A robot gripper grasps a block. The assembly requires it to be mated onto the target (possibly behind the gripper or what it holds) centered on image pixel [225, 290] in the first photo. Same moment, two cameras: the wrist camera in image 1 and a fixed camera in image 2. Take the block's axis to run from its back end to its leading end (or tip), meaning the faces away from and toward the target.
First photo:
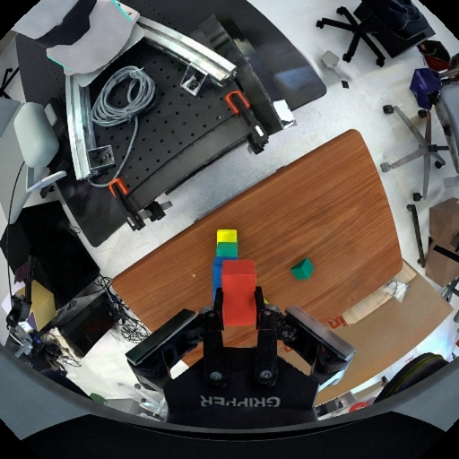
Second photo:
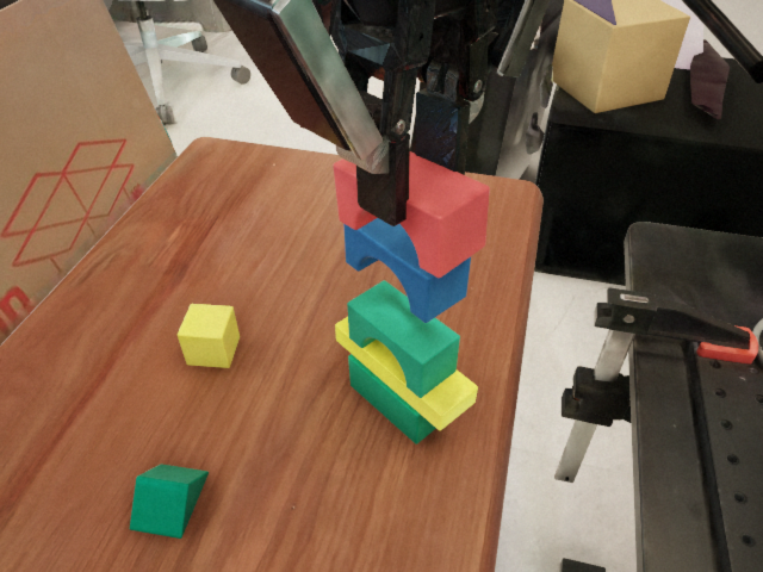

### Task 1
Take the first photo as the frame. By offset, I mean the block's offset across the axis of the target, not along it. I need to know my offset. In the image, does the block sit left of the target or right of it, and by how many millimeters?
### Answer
Right of it, 14.3 mm
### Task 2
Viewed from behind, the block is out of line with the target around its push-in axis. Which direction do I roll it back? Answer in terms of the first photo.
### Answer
Clockwise
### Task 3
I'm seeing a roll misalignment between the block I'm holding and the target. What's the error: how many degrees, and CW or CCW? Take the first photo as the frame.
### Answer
3° CCW
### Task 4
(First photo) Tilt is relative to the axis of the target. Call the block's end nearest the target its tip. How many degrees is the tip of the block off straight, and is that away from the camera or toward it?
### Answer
3°, toward the camera
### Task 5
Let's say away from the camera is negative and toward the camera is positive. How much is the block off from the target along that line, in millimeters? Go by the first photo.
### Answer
+17.7 mm
